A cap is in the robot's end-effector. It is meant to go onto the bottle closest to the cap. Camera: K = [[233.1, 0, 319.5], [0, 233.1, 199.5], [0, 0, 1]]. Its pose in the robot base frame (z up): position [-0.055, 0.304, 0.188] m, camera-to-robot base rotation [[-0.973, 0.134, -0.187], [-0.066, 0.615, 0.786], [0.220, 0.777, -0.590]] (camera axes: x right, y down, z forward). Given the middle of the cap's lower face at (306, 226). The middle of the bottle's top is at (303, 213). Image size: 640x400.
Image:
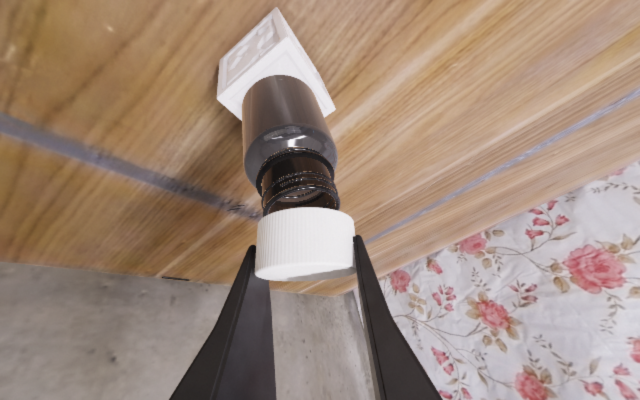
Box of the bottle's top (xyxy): [263, 187, 340, 234]
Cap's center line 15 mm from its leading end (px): (307, 264)
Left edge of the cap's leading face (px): (259, 228)
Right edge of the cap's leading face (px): (353, 223)
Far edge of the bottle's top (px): (307, 232)
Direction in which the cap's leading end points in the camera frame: [-0.05, -0.90, 0.44]
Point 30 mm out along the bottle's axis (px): (318, 283)
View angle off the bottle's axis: 56 deg
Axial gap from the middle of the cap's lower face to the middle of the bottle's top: 8 mm
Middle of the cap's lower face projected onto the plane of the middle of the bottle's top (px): (302, 210)
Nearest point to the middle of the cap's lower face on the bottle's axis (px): (306, 229)

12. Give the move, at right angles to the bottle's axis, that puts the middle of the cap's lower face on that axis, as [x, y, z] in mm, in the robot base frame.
[-0.2, 2.2, 0.0]

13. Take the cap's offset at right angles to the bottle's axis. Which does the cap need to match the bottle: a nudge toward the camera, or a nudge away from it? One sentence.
It needs a nudge away from the camera.

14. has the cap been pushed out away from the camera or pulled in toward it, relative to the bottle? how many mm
pulled in toward the camera, 2 mm

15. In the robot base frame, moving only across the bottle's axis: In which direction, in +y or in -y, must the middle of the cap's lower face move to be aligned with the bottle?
+y

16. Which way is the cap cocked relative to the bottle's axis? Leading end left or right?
Right

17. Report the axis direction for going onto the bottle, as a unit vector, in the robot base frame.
[0.00, 0.00, -1.00]

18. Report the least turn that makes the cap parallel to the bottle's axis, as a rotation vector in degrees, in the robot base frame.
[12, -9, 0]

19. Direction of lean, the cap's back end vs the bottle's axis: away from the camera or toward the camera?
Away
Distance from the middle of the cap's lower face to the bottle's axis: 2 mm
